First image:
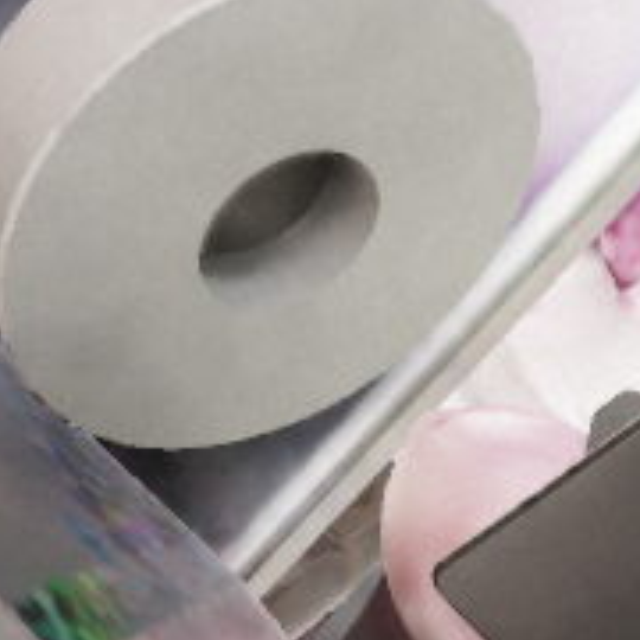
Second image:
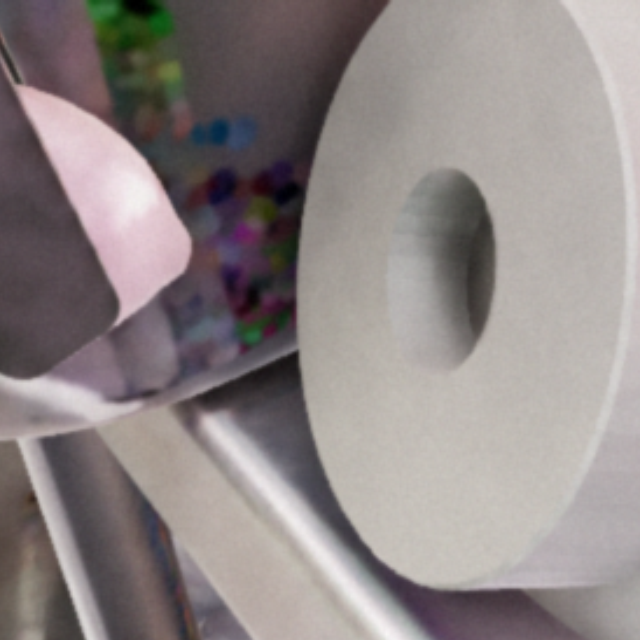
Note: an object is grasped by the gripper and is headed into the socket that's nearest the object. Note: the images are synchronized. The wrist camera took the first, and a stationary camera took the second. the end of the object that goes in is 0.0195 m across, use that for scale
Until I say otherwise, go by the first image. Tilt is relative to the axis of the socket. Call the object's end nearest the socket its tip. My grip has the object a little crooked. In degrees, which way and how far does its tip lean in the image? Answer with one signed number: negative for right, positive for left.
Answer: -1.6°
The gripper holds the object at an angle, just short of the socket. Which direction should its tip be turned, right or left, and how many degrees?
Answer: Left, 1.6 degrees
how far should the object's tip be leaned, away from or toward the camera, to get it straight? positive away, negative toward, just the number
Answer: -7.0°
